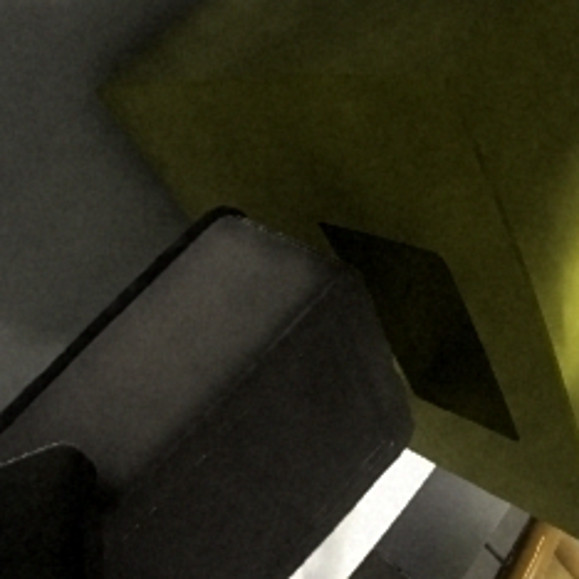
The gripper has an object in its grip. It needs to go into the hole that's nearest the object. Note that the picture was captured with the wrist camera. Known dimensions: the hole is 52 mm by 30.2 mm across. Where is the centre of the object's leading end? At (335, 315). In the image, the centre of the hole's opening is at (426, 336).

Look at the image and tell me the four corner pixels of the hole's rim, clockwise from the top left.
(316, 220), (439, 248), (522, 445), (416, 397)

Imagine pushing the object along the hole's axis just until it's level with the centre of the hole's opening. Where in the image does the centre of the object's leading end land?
(379, 267)

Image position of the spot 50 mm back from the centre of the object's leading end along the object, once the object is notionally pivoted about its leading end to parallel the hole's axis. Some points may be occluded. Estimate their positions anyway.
(136, 530)

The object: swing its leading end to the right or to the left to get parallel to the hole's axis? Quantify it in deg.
Left, 1°

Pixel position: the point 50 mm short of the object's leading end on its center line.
(134, 528)

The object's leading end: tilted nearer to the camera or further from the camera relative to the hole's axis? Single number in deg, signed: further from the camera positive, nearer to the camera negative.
-1

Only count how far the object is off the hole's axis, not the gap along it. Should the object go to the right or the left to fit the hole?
It should go to the right.

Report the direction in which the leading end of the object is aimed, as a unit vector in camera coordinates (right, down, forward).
[0.69, -0.71, 0.11]

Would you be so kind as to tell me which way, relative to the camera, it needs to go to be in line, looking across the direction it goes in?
Away from the camera

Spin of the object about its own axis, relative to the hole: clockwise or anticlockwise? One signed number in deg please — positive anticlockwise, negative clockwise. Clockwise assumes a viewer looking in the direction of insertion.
-12

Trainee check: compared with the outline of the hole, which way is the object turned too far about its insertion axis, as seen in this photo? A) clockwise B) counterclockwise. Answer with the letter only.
A

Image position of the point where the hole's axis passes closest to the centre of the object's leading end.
(386, 383)
